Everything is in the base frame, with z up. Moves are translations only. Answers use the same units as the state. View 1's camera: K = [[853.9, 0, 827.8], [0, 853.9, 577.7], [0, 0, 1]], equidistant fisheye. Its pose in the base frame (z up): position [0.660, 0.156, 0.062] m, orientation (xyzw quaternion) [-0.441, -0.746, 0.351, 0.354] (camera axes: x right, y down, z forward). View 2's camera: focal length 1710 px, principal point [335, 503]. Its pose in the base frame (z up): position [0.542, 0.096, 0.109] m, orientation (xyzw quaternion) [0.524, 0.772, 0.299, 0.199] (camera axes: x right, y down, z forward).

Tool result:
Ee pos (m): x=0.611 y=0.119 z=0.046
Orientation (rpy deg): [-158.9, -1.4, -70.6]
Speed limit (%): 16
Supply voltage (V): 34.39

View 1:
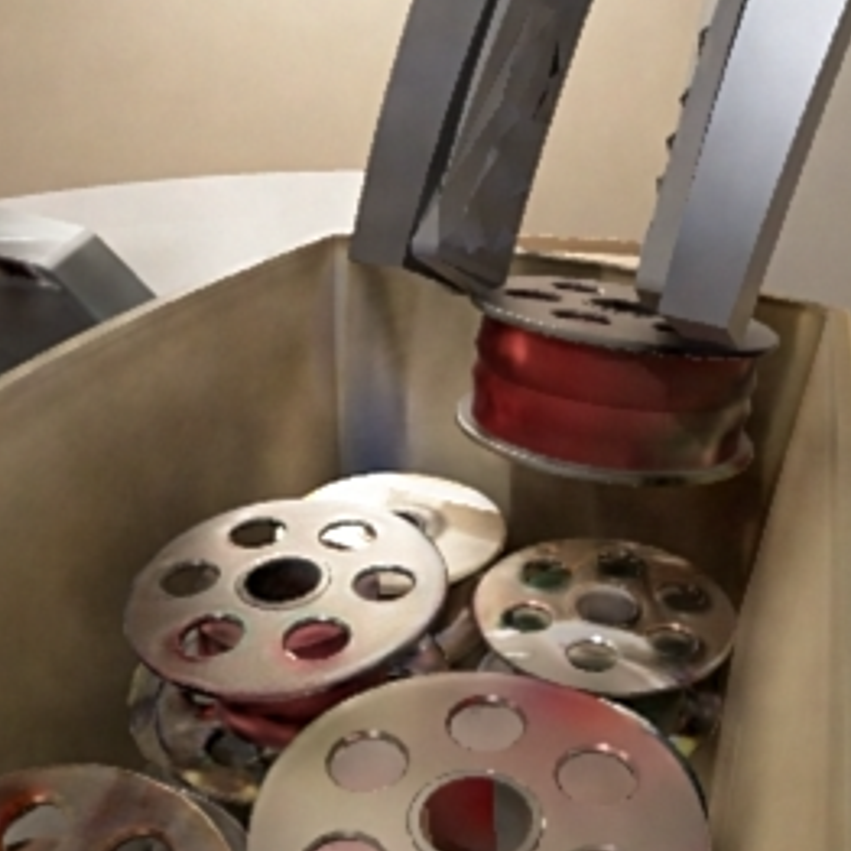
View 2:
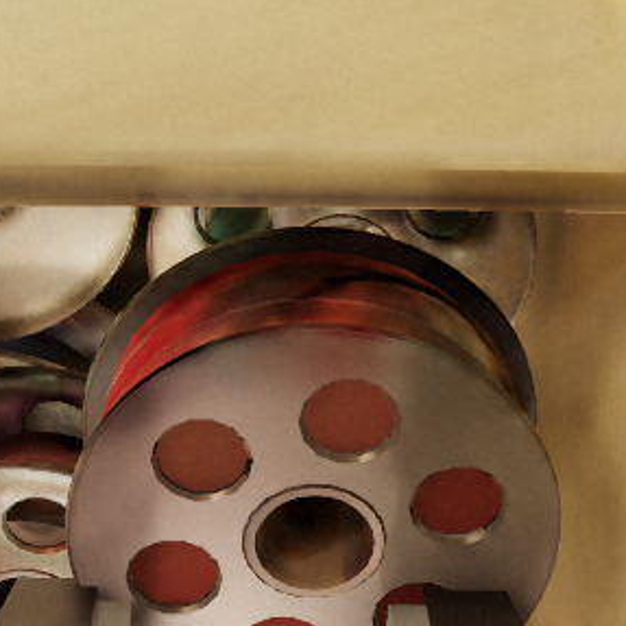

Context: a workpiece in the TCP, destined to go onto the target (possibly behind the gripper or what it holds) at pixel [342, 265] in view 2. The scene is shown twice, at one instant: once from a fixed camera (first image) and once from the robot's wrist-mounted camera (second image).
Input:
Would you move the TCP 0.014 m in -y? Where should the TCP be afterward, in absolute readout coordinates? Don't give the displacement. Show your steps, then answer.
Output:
Now at x=0.611 y=0.119 z=0.046
Move by x=0.000 y=-0.014 z=0.000
x: 0.611 + 0.000 = 0.611
y: 0.119 - 0.014 = 0.105
z: 0.046 + 0.000 = 0.046
Answer: x=0.611 y=0.105 z=0.046
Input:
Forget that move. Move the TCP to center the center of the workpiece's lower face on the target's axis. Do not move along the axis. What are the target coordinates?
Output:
x=0.611 y=0.121 z=0.046
